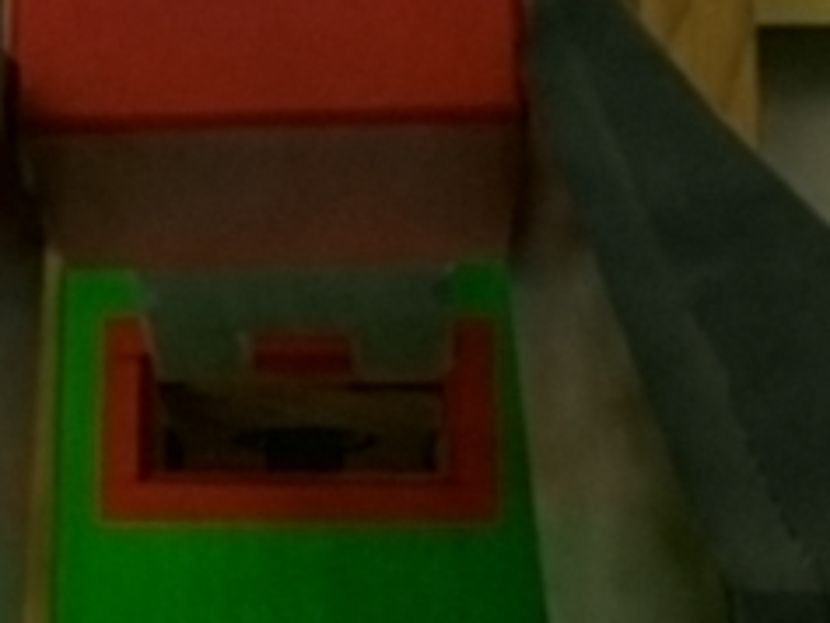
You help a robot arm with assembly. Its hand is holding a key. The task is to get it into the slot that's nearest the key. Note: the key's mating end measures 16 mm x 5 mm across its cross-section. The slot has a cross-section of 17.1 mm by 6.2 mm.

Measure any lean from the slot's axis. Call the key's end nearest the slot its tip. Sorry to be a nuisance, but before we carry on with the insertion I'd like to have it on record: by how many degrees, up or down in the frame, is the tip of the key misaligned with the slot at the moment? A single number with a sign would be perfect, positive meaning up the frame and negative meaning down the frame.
-4°
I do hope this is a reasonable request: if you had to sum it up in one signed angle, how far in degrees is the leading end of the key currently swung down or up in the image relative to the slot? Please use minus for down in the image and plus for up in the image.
-4°
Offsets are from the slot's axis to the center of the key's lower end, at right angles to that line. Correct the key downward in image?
Yes
